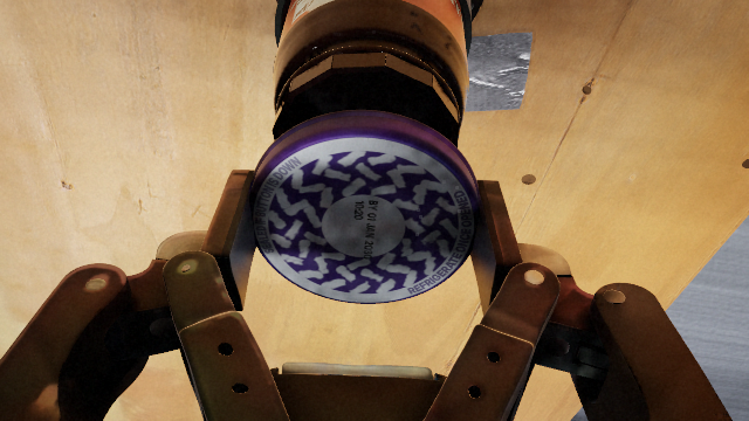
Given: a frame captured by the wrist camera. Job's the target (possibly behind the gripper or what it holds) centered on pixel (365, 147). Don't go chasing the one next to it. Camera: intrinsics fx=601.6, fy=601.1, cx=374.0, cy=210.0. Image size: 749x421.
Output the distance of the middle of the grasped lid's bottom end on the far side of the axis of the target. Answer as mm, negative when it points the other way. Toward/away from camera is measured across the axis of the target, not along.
2.4

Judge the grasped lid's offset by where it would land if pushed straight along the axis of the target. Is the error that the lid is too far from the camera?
Yes

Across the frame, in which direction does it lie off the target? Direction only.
right

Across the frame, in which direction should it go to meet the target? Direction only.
left

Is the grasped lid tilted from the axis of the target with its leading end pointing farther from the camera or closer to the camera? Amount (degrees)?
4 deg farther

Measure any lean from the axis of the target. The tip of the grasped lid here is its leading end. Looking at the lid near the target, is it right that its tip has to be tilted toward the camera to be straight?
Yes

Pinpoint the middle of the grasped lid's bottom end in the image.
(364, 207)

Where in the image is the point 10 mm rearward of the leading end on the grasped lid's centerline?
(363, 230)

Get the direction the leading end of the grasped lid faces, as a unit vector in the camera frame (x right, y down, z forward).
[0.03, -0.65, 0.76]

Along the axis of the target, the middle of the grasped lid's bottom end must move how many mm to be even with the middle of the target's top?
25.5 mm

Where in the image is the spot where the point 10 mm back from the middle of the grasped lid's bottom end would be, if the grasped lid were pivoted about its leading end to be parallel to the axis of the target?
(363, 232)

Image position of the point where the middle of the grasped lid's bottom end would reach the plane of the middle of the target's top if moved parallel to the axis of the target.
(368, 152)
